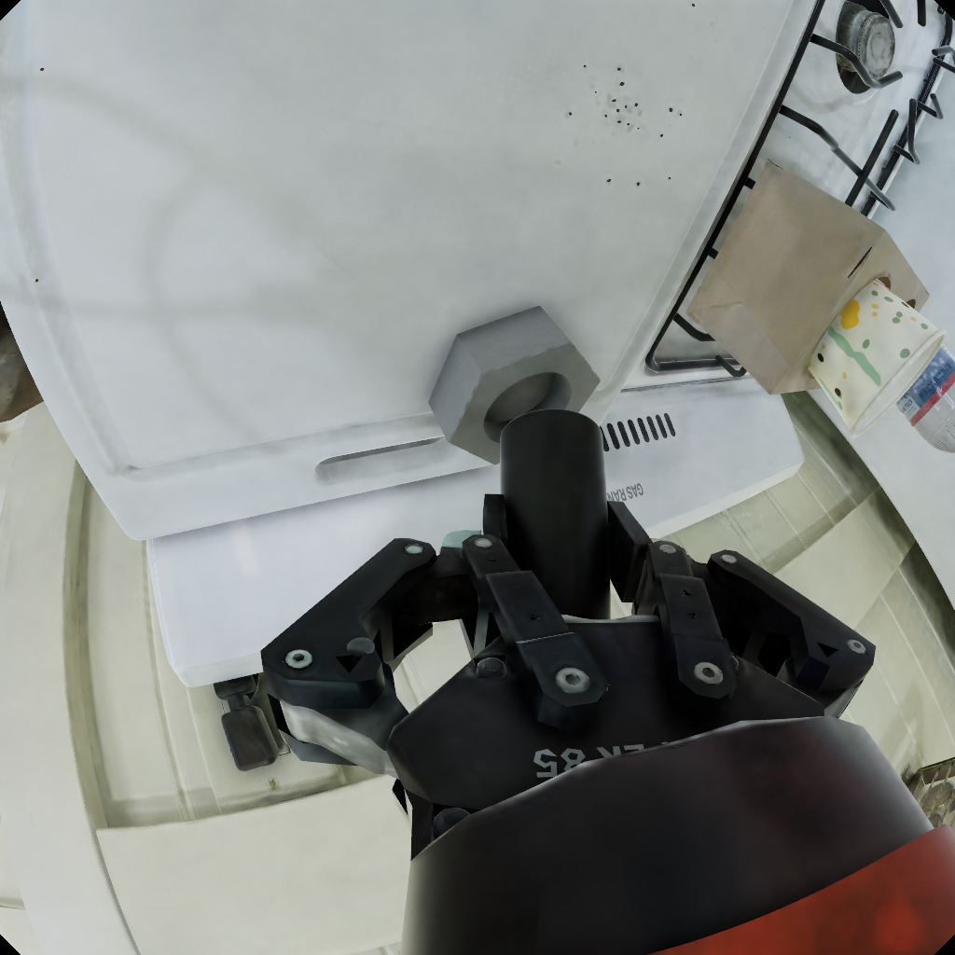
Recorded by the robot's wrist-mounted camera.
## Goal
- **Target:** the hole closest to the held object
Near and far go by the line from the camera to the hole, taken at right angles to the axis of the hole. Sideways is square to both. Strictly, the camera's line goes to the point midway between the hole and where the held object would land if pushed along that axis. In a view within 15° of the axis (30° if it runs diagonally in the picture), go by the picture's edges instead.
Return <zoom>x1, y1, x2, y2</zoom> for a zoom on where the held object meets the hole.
<zoom>310, 190, 770, 650</zoom>
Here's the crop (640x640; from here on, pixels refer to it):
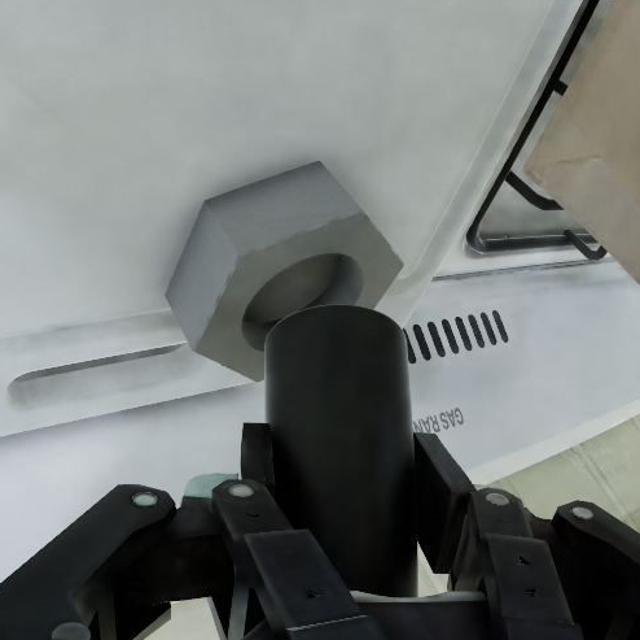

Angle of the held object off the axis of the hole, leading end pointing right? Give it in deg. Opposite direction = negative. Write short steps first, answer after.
Leading end at (335, 342)
50 mm back along its center line: (339, 509)
If it were straight, that would be at (426, 486)
The difference has a component of 84.9 px left
At about 3.9 px/mm, that's 84.9 / 3.9 = 21.8 mm
Its rear end leans asin(21.8 / 50) = 26° that way, so its leading end points right
Answer: +26

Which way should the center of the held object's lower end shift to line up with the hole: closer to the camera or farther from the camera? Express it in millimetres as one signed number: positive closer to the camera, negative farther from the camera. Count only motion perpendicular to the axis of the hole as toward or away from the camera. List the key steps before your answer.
Leading end at (335, 342), hole at (304, 305)
Gap along the axis ≈ 21.1 mm
Pushed straight in, it lands at (302, 292)
Its miss has a component of 12.5 px closer to the camera
Scale that way ≈ 1.8 px/mm
Offset = 12.5 / 1.8 = 6.9 mm
Answer: -6.9

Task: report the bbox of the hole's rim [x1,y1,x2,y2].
[241, 253, 363, 352]

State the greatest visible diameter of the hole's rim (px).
137 px

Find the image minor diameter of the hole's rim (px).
76 px

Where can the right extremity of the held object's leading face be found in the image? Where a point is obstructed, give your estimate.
(403, 328)

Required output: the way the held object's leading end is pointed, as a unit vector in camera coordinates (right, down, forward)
[0.05, -0.89, 0.46]
